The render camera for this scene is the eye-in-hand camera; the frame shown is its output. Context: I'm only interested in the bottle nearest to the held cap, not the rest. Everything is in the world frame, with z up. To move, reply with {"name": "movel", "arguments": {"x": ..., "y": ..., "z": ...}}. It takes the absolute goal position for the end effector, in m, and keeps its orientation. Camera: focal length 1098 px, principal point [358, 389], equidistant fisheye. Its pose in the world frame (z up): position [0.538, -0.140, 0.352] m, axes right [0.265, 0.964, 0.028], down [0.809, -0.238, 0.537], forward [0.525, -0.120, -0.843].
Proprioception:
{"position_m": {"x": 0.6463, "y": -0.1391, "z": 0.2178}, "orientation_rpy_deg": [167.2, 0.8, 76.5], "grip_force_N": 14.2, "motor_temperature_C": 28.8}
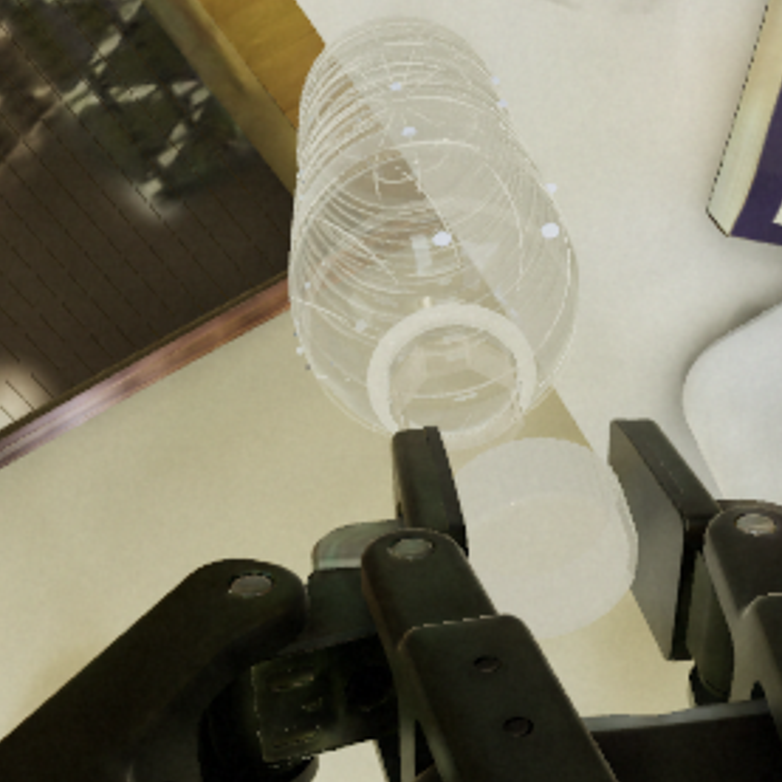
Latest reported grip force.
14.2 N
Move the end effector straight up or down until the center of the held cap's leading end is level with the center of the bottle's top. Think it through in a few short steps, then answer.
Now at {"x": 0.6463, "y": -0.1391, "z": 0.2178}
Move by {"x": 0.0000, "y": 0.0000, "z": -0.0325}
x: 0.6463 + 0.0000 = 0.6463
y: -0.1391 + 0.0000 = -0.1391
z: 0.2178 - 0.0325 = 0.1853
Answer: {"name": "movel", "arguments": {"x": 0.6463, "y": -0.1391, "z": 0.1853}}
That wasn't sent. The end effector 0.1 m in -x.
{"name": "movel", "arguments": {"x": 0.5463, "y": -0.1391, "z": 0.2178}}
